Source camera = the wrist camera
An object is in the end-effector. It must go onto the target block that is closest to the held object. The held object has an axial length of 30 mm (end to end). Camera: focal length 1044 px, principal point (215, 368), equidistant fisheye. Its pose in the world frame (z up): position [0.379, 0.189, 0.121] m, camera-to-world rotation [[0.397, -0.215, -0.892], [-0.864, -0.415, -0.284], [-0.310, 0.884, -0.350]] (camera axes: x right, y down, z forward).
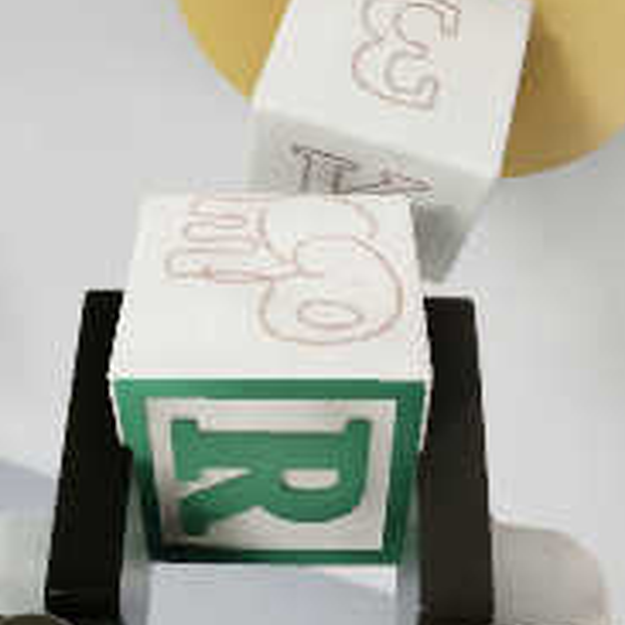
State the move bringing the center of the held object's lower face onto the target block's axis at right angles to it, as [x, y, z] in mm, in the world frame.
[3.0, -5.1, 0.0]
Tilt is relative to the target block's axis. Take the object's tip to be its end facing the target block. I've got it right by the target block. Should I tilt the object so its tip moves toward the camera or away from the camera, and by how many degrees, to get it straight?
Tip toward the camera, 26°
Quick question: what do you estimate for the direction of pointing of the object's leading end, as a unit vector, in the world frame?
[-0.47, 0.02, -0.88]
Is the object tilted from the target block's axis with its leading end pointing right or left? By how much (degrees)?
11 degrees left
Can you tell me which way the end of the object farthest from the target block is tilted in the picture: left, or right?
Right
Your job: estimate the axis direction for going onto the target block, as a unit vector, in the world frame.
[0.00, 0.00, -1.00]
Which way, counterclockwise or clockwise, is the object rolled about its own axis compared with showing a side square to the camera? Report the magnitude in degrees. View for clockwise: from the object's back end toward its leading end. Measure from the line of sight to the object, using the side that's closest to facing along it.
2 degrees counterclockwise
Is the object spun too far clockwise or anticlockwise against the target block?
anticlockwise
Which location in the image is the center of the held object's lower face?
(278, 292)
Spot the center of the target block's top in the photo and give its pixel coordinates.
(355, 204)
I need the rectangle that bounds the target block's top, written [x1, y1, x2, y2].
[236, 101, 500, 290]
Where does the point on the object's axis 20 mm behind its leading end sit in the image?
(274, 409)
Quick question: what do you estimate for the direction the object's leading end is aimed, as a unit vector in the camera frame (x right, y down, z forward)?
[0.07, -0.69, 0.72]
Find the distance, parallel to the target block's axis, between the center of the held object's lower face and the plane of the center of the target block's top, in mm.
14.8 mm
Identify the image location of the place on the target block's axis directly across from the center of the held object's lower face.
(325, 303)
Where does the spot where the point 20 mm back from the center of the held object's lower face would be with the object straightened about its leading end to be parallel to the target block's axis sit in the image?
(228, 441)
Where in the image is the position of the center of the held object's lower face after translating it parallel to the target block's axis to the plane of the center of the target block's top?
(310, 193)
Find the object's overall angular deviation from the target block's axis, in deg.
28
